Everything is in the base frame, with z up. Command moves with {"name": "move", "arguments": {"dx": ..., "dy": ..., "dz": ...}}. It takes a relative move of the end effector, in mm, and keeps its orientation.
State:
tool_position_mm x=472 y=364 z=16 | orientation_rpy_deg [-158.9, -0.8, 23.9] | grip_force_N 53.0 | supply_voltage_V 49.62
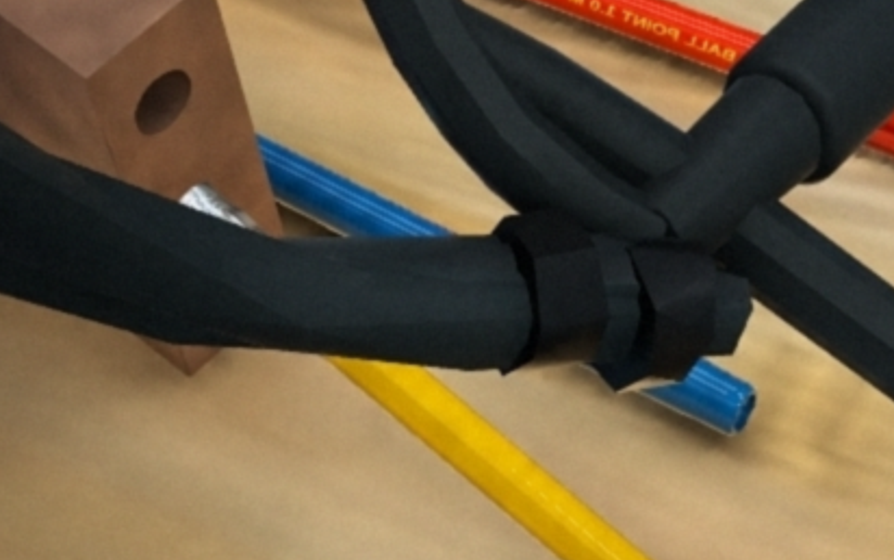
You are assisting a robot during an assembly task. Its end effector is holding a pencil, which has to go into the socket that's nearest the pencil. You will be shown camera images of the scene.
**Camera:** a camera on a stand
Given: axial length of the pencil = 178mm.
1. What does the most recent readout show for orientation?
[-158.9, -0.8, 23.9]
